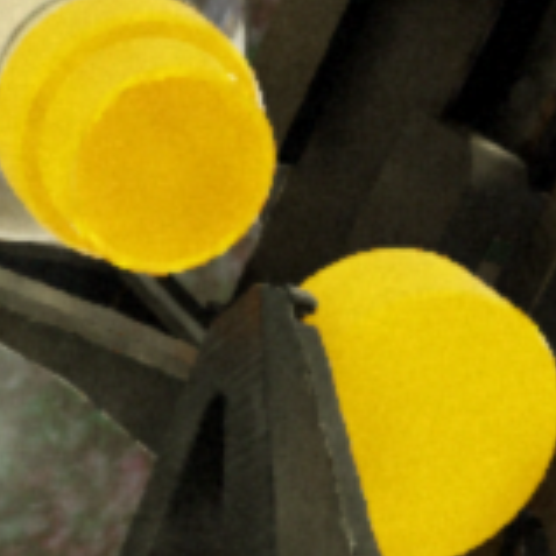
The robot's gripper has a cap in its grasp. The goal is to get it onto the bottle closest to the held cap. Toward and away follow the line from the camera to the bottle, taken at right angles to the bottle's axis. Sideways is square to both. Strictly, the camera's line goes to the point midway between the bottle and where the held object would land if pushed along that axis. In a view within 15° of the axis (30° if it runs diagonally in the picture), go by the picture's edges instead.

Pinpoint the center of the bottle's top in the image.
(174, 174)

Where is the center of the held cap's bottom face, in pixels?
(377, 385)

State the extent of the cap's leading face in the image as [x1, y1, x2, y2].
[240, 247, 506, 514]

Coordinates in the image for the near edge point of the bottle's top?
(101, 98)

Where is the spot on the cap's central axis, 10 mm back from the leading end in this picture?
(419, 426)

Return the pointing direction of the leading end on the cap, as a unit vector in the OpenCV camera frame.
[-0.35, -0.34, 0.88]

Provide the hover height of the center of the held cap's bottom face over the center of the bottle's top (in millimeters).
31.5 mm

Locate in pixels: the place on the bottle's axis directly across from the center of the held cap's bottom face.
(285, 289)

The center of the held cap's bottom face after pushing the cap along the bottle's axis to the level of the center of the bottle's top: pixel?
(258, 261)

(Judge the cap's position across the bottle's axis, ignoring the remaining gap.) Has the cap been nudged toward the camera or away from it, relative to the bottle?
Away from it

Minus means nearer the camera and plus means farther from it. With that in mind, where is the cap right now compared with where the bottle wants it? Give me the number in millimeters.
+16.3 mm

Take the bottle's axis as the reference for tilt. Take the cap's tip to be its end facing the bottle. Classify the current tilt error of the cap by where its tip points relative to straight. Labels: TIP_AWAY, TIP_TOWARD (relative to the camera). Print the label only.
TIP_AWAY

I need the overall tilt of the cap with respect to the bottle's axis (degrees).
7°
